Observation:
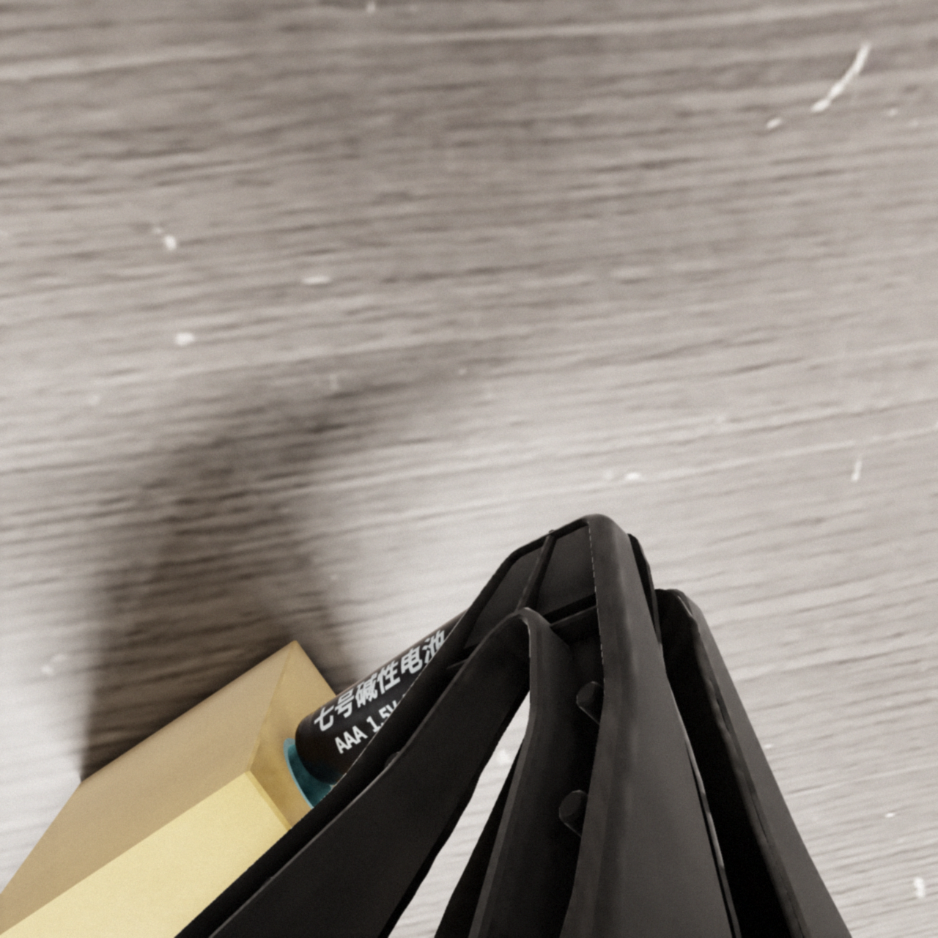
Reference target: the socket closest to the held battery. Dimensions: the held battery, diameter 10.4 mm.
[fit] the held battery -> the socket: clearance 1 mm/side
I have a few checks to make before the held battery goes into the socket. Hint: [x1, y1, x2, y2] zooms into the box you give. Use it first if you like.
[200, 650, 440, 890]
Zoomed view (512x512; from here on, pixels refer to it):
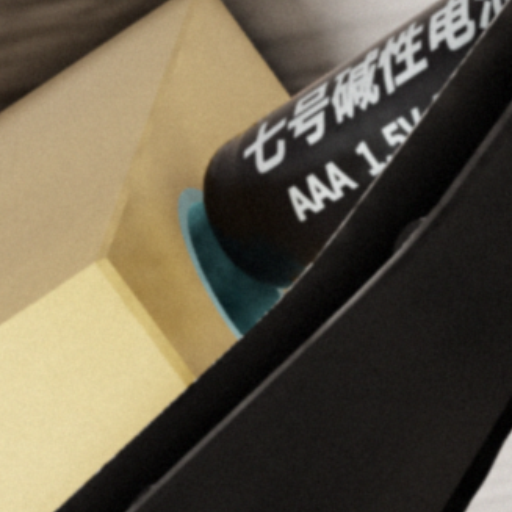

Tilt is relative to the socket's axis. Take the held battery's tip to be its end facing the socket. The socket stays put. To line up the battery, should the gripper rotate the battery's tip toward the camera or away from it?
Rotate the tip 26° toward the camera.

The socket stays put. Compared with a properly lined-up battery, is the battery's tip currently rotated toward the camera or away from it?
The tip is rotated 26° away from the camera.

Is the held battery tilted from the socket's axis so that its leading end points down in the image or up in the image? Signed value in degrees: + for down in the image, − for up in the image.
-1

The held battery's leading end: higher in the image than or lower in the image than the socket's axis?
Higher

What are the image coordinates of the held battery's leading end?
(259,216)

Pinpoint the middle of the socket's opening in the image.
(243,285)

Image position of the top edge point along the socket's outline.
(193,202)

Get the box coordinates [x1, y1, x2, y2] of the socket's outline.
[187, 201, 298, 370]

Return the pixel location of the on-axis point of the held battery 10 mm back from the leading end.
(362,151)

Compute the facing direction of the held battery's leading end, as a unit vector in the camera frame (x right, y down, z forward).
[-0.71, 0.53, 0.46]

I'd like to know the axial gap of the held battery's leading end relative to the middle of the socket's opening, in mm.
3.1 mm

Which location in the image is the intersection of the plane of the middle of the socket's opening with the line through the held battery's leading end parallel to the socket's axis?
(219,243)

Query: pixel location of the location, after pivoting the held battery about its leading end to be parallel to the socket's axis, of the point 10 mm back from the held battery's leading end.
(387,131)
